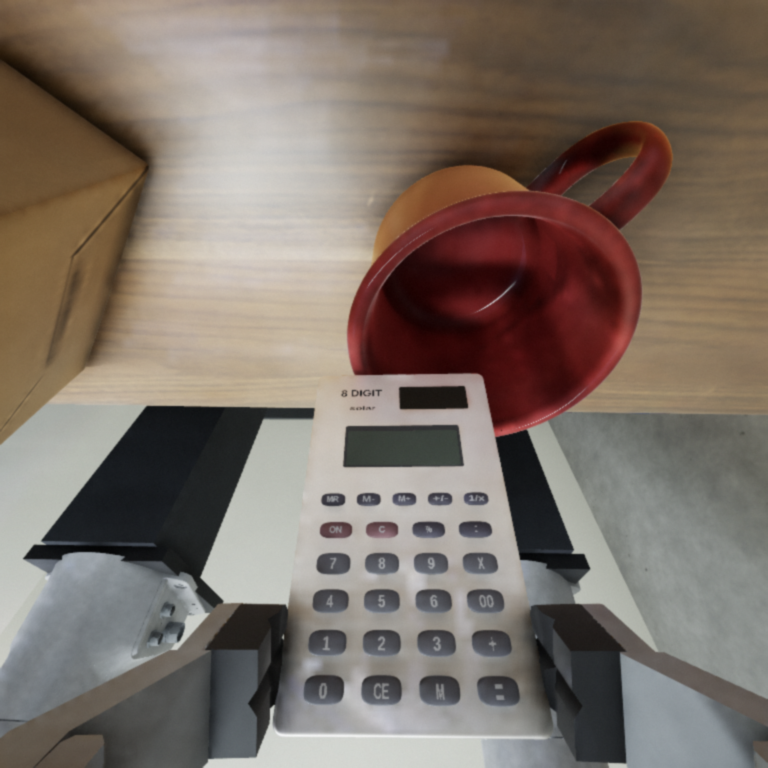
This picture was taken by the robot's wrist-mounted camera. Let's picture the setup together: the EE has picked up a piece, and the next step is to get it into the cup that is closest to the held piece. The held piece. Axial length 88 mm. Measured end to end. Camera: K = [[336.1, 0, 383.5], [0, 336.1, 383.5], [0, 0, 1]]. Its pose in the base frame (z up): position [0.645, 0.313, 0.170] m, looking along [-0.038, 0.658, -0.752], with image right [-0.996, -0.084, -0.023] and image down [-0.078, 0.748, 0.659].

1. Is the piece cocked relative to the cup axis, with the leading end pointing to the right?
yes

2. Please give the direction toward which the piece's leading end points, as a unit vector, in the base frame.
[0.02, -0.25, -0.97]

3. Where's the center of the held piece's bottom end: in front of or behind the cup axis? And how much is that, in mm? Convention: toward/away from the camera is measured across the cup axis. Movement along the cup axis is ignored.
behind, 4.0 mm

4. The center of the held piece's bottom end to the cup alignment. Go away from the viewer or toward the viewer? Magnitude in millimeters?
toward, 4.0 mm

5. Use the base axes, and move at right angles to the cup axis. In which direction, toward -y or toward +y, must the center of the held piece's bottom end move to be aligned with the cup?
-y

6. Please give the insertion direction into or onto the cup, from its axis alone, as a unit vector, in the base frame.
[0.00, 0.00, -1.00]

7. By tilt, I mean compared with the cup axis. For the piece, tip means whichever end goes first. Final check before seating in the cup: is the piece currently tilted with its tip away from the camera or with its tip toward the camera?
It is tilted with its tip 13.8° toward the camera.

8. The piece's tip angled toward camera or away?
toward

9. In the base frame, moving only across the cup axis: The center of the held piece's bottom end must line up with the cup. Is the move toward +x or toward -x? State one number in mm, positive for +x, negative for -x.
-26.1
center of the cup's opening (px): (486, 351)
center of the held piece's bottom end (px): (401, 377)
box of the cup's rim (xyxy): [359, 213, 628, 434]
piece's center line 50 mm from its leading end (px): (402, 532)
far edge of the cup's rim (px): (492, 433)
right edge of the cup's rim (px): (627, 325)
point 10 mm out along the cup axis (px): (493, 371)

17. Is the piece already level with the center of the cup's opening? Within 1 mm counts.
yes
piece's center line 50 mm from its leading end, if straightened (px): (405, 515)
